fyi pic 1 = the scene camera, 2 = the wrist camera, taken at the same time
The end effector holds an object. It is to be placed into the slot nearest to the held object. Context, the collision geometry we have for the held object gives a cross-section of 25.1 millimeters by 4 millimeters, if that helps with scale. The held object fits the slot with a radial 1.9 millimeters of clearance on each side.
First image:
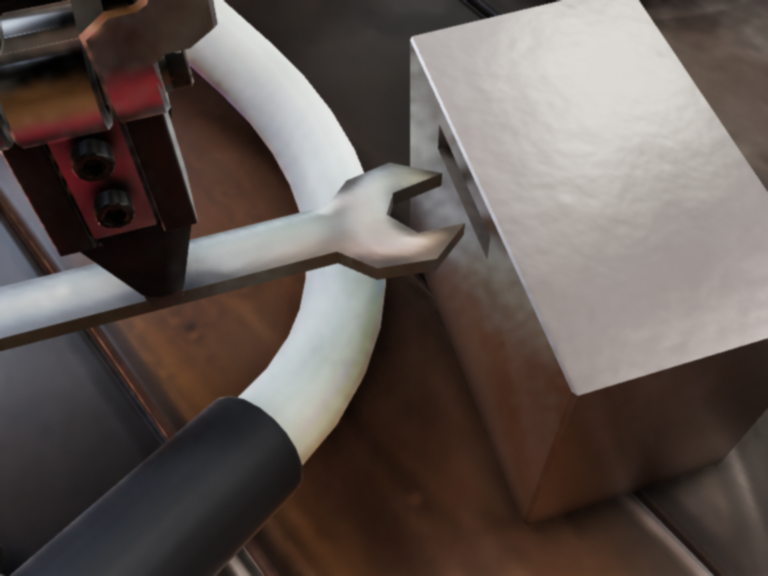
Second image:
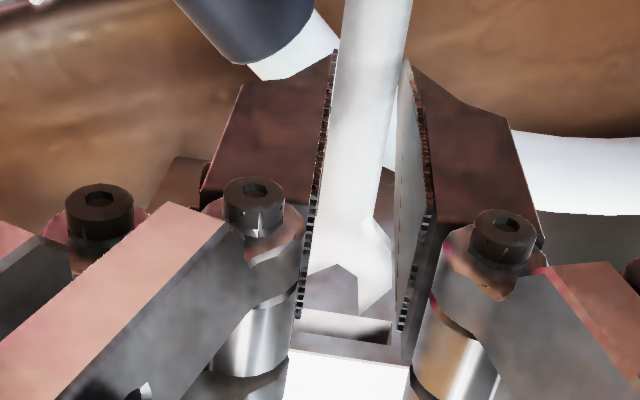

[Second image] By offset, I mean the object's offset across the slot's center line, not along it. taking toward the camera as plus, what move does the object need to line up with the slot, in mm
+4.0 mm
